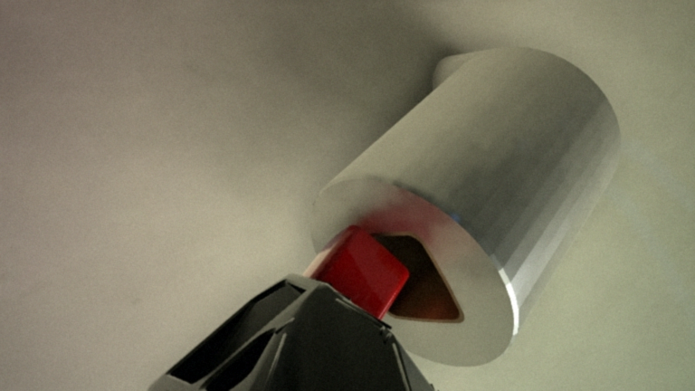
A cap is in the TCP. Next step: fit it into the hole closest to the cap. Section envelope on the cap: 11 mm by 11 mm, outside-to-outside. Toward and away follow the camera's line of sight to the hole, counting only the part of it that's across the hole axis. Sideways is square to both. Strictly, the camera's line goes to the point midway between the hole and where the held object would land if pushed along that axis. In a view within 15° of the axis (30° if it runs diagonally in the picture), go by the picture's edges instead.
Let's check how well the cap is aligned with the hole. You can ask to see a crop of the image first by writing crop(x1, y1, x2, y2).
crop(270, 130, 530, 390)
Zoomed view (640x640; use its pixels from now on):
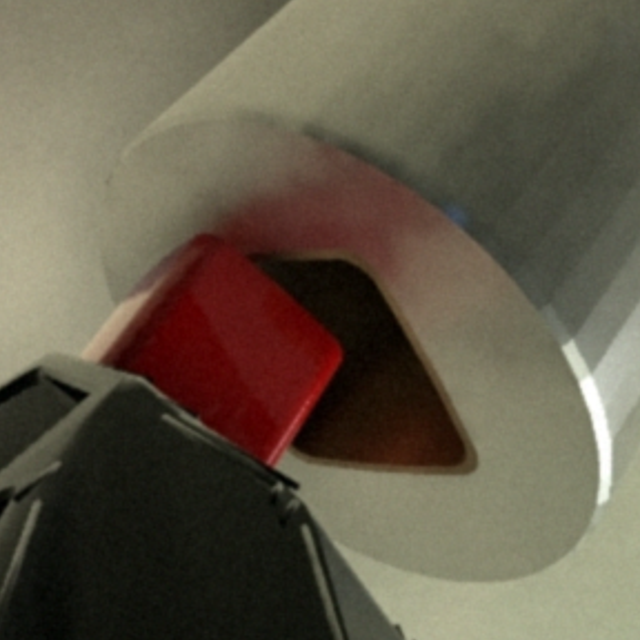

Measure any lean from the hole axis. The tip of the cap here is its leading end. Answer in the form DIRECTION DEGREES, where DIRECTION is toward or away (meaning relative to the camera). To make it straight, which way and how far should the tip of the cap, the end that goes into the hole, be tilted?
away 2

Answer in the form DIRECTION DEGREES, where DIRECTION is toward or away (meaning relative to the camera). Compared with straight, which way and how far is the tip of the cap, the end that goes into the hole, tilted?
toward 2

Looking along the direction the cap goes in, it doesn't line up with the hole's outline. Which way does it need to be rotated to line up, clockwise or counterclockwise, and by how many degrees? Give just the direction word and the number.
clockwise 21

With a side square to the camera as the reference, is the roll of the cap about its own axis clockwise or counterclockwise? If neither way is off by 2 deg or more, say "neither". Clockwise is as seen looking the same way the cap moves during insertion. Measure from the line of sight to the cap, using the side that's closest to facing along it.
Clockwise

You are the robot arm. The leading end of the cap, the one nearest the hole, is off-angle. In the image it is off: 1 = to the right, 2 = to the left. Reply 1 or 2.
2

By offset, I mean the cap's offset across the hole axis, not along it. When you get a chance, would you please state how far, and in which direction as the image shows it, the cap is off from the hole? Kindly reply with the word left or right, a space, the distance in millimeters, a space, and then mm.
left 6 mm

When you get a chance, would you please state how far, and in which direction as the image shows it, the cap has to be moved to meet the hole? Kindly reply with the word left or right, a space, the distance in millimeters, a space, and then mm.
right 6 mm

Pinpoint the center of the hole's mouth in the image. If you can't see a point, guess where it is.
[324, 365]

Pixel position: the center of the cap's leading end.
[237, 317]

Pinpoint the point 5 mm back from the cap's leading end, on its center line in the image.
[192, 381]

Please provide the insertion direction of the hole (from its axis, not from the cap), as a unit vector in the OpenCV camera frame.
[0.59, -0.55, 0.59]

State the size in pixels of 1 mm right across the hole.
17.8

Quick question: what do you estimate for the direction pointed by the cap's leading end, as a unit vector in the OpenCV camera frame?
[0.52, -0.64, 0.57]

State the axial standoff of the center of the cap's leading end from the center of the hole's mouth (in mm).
1 mm

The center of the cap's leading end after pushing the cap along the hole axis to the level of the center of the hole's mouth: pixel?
[249, 304]
